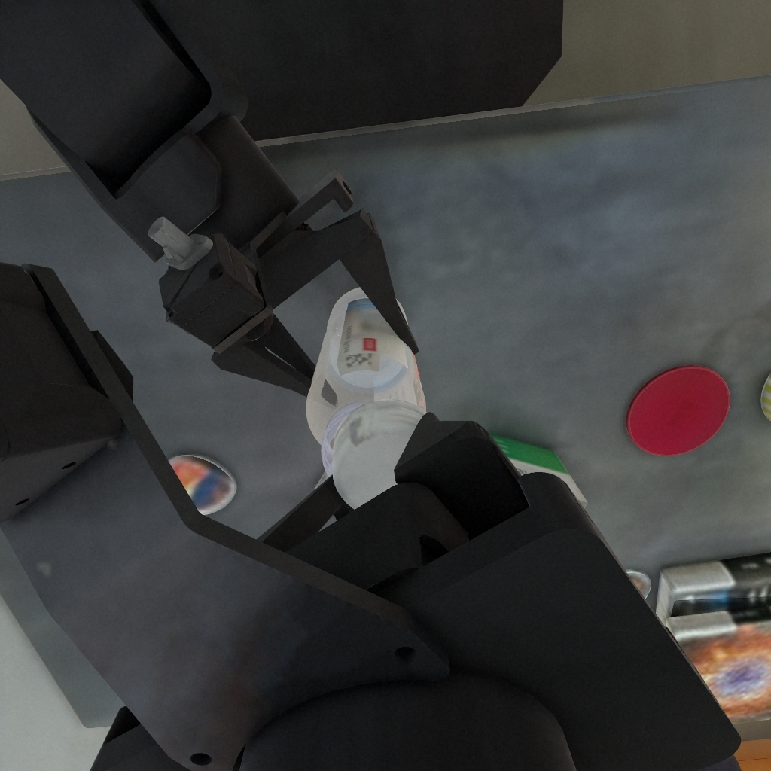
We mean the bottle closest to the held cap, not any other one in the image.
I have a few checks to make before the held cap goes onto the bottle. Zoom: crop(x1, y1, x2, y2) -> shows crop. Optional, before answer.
crop(290, 310, 510, 530)
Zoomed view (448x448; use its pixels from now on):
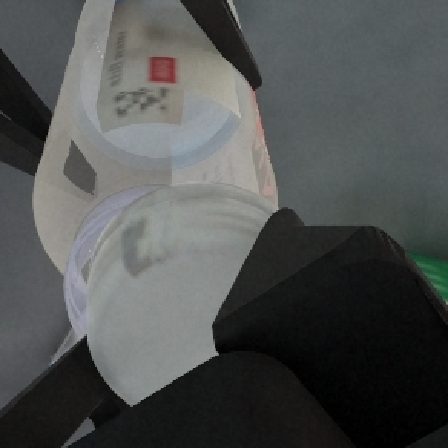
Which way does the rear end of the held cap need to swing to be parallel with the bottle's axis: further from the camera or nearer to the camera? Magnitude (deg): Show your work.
Leading end at (199, 276)
20 mm back along its center line: (203, 339)
If it were straight, that would be at (203, 339)
The difference has a component of 0.2 px further from the camera
At about 4.87 px/mm, that's 0.2 / 4.87 = 0.0 mm
Its rear end leans asin(0.0 / 20) = 0° that way
Answer: 0°
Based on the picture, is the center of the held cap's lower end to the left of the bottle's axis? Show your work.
Leading end at (199, 276), bottle at (154, 303)
Gap along the axis ≈ 4.0 mm
Pushed straight on, it lands at (199, 265)
Its miss has a component of 45.4 px to the right
Scale that way ≈ 5.12 px/mm
Offset = 45.4 / 5.12 = 8.9 mm
Answer: No
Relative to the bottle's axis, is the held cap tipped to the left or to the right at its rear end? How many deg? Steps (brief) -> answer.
Leading end at (199, 276)
20 mm back along its center line: (203, 339)
If it were straight, that would be at (203, 339)
The difference has a component of 0.6 px to the left
At about 5.86 px/mm, that's 0.6 / 5.86 = 0.1 mm
Its rear end leans asin(0.1 / 20) = 0° that way
Answer: 0°
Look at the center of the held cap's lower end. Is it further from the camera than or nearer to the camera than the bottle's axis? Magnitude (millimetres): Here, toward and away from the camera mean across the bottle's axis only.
8.4 mm nearer
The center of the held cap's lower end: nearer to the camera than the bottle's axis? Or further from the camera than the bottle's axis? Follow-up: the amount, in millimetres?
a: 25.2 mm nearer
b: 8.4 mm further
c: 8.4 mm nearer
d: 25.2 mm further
c
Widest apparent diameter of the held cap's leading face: 221 px
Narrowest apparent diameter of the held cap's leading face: 187 px
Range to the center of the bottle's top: 18.9 cm
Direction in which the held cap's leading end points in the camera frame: [-0.02, -0.41, 0.91]
